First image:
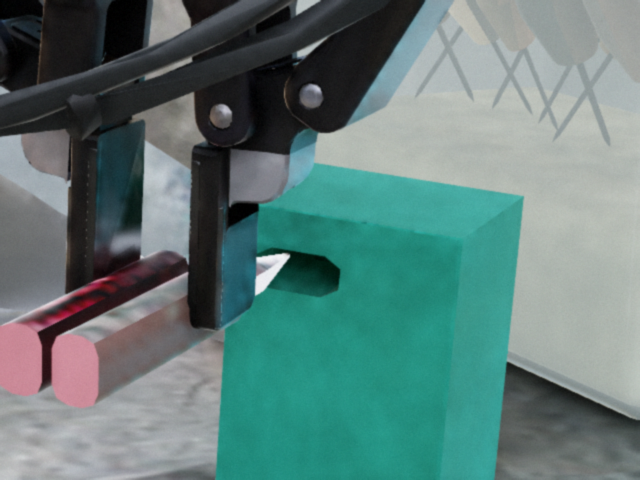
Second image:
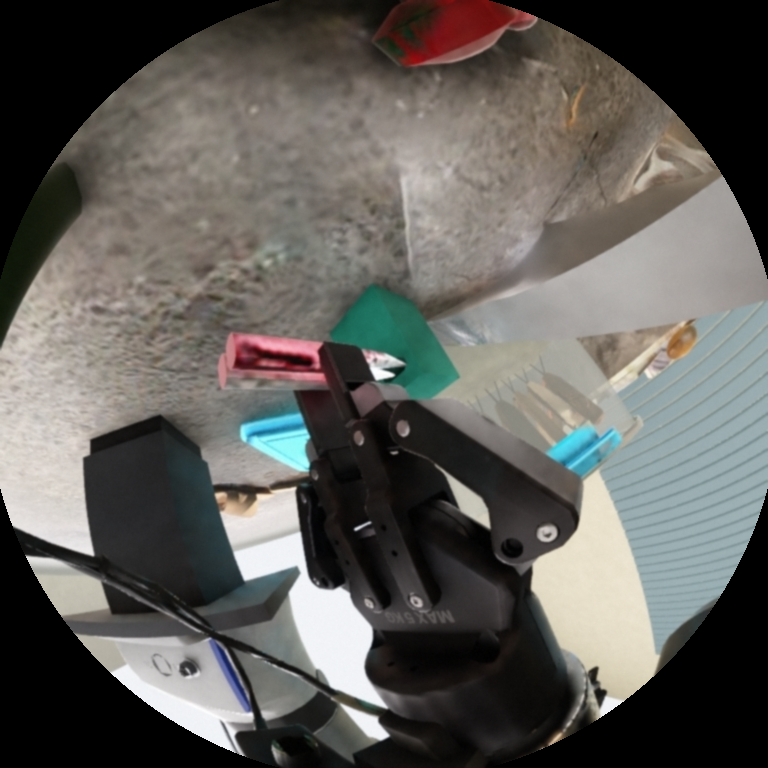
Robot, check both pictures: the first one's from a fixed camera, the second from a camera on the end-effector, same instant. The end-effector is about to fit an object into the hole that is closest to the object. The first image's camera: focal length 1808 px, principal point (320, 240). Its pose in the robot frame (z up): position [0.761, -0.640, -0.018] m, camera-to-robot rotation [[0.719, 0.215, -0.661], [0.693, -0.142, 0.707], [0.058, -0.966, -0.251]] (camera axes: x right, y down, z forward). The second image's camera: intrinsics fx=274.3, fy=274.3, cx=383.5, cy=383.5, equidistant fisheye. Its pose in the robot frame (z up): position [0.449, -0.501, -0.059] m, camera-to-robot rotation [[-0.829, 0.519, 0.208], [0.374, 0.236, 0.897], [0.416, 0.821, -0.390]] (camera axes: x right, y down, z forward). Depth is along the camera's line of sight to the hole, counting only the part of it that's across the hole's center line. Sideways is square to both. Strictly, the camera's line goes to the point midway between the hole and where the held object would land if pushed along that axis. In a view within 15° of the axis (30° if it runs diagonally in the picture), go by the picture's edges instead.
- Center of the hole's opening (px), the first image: (296, 272)
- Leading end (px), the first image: (267, 251)
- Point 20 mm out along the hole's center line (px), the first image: (262, 292)
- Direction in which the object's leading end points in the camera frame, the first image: [0.37, -0.20, 0.91]
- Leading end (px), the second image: (400, 370)
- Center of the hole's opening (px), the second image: (393, 370)
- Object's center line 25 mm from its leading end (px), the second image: (372, 367)
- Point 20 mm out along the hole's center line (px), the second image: (372, 367)
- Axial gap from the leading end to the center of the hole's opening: 3 mm
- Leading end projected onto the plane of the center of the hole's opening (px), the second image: (403, 370)
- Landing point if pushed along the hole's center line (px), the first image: (273, 248)

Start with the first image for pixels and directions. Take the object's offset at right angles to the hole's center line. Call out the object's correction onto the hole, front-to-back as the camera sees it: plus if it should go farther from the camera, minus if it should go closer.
-2 mm

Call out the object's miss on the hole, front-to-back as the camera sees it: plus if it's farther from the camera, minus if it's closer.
+2 mm

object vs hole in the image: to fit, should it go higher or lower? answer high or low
low

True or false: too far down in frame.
False

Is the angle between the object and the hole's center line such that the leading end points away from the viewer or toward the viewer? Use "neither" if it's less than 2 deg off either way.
neither

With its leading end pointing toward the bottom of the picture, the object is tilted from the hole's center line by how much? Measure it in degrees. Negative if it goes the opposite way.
0

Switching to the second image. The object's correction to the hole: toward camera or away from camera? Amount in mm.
Away from camera, 8 mm.

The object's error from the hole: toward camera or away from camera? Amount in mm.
Toward camera, 8 mm.
